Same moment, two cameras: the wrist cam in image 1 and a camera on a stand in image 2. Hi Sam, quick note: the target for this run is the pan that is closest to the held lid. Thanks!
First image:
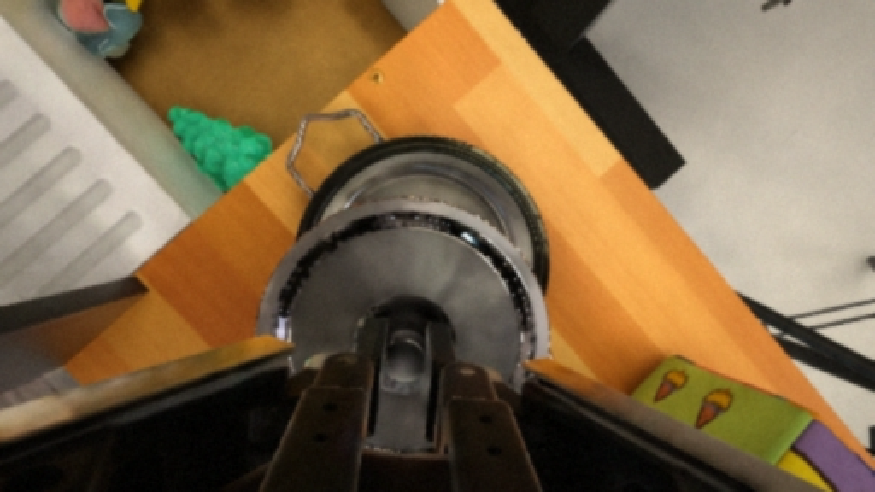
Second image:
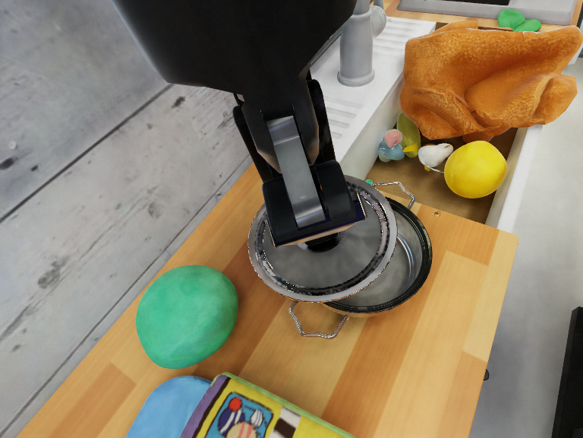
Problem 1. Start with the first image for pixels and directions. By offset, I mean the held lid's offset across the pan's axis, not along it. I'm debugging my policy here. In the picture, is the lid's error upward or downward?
Downward
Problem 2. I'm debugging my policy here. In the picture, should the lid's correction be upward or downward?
Upward
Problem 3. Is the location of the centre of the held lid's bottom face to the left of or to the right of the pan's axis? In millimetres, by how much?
8 mm left
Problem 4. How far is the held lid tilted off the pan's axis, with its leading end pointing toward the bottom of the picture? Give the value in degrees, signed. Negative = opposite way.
-5
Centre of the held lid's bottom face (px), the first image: (405, 340)
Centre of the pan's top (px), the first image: (424, 264)
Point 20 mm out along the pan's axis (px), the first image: (427, 269)
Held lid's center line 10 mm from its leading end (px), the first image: (405, 350)
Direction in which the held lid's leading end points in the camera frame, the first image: [-0.06, -0.14, 0.99]
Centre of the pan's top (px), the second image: (358, 244)
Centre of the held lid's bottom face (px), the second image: (319, 233)
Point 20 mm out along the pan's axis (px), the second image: (358, 229)
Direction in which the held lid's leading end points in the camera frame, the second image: [0.23, 0.56, 0.79]
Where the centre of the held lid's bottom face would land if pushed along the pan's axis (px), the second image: (321, 247)
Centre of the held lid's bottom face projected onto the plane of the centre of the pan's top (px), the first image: (405, 328)
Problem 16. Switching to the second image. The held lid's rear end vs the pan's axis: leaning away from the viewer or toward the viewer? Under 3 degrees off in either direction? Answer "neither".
neither
